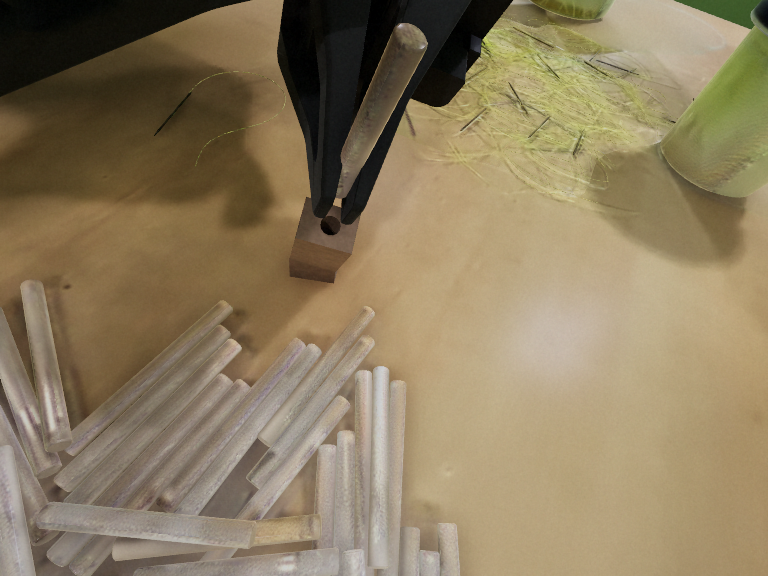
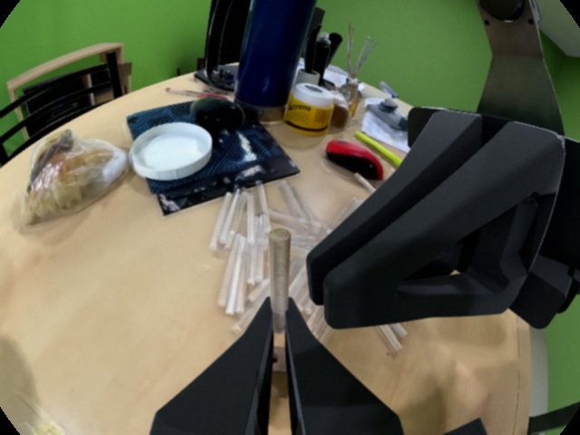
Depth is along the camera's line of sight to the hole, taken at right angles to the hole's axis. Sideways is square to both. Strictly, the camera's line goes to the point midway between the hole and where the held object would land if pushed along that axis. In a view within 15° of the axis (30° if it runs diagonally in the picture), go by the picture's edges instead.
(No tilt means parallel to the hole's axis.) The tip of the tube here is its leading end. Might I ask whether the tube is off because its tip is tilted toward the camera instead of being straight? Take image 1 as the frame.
Yes
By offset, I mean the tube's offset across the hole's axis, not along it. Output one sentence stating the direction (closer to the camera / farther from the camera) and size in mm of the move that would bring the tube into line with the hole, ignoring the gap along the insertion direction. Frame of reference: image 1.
Move it 1.2 mm closer to the camera.
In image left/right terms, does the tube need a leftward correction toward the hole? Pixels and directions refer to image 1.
No
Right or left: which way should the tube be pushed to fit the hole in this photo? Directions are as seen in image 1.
It should be pushed to the right.
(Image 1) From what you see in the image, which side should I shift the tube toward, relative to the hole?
The right
